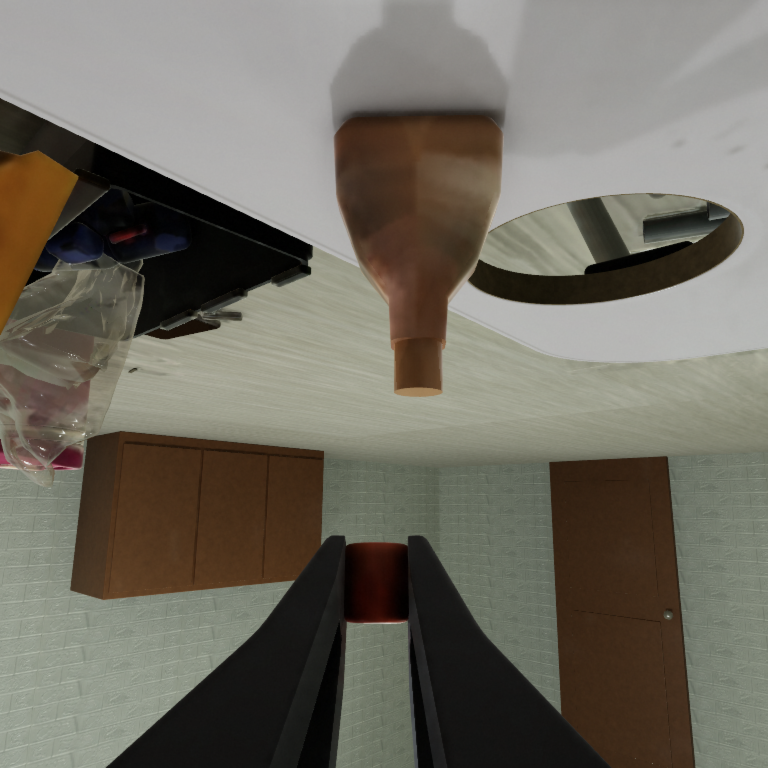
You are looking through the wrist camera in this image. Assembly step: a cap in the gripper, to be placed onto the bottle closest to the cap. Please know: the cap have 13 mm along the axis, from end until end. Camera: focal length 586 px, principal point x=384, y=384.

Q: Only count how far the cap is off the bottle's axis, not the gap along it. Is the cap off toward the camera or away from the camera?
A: away from the camera

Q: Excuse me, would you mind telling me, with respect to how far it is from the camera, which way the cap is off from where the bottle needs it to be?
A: Too far from the camera

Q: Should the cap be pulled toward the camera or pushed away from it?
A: pulled

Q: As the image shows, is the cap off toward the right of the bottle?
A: No

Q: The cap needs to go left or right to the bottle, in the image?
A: Right

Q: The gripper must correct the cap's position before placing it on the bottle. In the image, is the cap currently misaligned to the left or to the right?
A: To the left

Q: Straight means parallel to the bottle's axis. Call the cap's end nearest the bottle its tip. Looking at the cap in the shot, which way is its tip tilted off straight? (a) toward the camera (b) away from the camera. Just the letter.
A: b

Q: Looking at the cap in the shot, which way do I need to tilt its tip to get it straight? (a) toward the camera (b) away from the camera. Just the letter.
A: a

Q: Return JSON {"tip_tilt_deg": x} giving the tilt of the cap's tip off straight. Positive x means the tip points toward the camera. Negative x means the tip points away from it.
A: {"tip_tilt_deg": -9}
